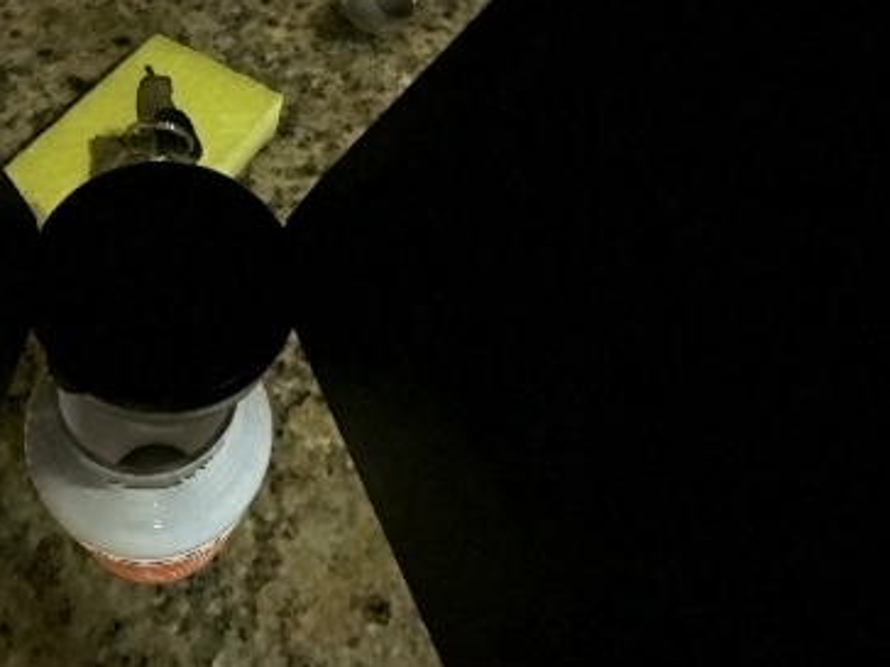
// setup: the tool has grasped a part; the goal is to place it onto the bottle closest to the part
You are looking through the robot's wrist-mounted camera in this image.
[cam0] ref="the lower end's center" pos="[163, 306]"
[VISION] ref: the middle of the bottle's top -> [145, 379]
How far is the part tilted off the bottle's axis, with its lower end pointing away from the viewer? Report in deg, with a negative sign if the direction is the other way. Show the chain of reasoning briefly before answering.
Lower end at [163, 306]
10 mm back along its center line: [164, 281]
If it were straight, that would be at [163, 275]
The difference has a component of 6.3 px toward the viewer
At about 5.66 px/mm, that's 6.3 / 5.66 = 1.1 mm
Its top leans asin(1.1 / 10) = 6° that way, so its lower end points away from the viewer
So: 6

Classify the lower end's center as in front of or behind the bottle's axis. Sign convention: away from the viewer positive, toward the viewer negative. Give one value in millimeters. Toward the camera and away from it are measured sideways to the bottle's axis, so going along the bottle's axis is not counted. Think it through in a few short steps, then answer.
Lower end at [163, 306], bottle at [145, 379]
Gap along the axis ≈ 6.7 mm
Pushed straight on, it lands at [164, 323]
Its miss has a component of 54.5 px away from the viewer
Scale that way ≈ 5.34 px/mm
Offset = 54.5 / 5.34 = 10.2 mm
So: 10.2

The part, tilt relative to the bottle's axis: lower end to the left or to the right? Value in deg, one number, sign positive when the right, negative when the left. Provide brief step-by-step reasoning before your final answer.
Lower end at [163, 306]
10 mm back along its center line: [164, 281]
If it were straight, that would be at [163, 275]
The difference has a component of 0.3 px to the right
At about 6.58 px/mm, that's 0.3 / 6.58 = 0.0 mm
Its top leans asin(0.0 / 10) = 0° that way
So: 0
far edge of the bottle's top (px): [142, 296]
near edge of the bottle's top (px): [149, 476]
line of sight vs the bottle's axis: 21°
